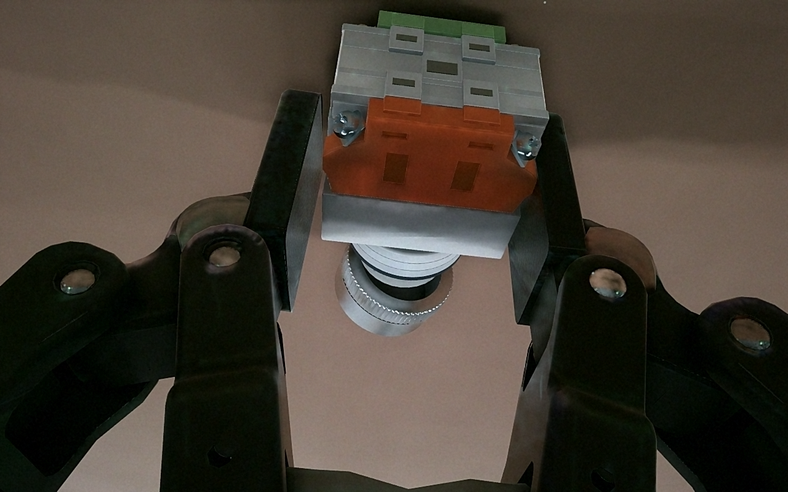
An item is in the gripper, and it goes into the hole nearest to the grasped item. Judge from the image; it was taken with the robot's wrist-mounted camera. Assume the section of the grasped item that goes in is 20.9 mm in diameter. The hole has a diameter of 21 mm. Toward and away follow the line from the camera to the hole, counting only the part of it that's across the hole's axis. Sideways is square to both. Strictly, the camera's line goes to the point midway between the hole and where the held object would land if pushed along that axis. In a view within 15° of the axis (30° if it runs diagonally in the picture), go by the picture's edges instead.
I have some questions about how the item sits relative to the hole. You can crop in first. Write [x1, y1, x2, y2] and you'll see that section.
[310, 20, 660, 370]
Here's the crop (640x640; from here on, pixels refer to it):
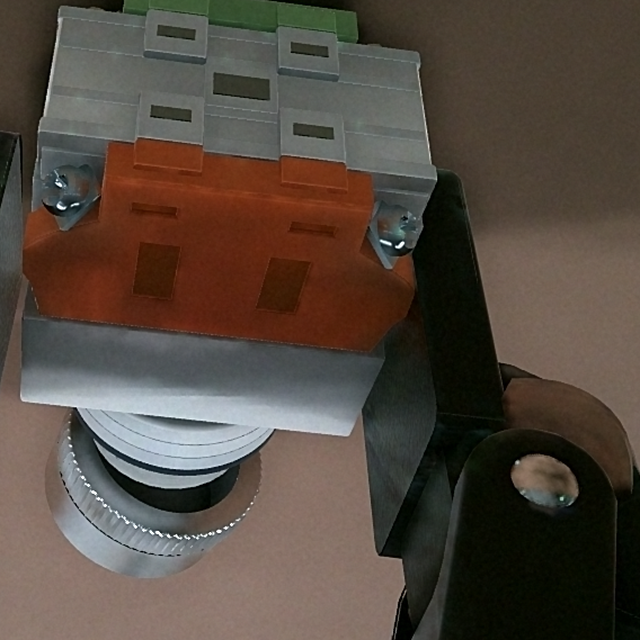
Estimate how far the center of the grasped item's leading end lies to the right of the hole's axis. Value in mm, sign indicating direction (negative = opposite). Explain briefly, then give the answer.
Leading end at (167, 423), hole at (168, 444)
Gap along the axis ≈ 4.4 mm
Pushed straight in, it lands at (156, 439)
Its miss has a component of 12.2 px to the left
Scale that way ≈ 7.33 px/mm
Offset = 12.2 / 7.33 = 1.7 mm
So: -1.7
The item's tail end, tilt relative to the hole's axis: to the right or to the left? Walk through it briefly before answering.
Leading end at (167, 423)
50 mm back along its center line: (232, 128)
If it were straight, that would be at (349, 152)
The difference has a component of 109.0 px to the left
At about 10.37 px/mm, that's 109.0 / 10.37 = 10.5 mm
Its tail end leans asin(10.5 / 50) = 12° that way, so its leading end points to the right
So: left
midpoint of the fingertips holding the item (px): (205, 221)
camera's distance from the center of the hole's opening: 14.7 cm
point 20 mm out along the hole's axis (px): (226, 360)
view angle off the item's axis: 35°
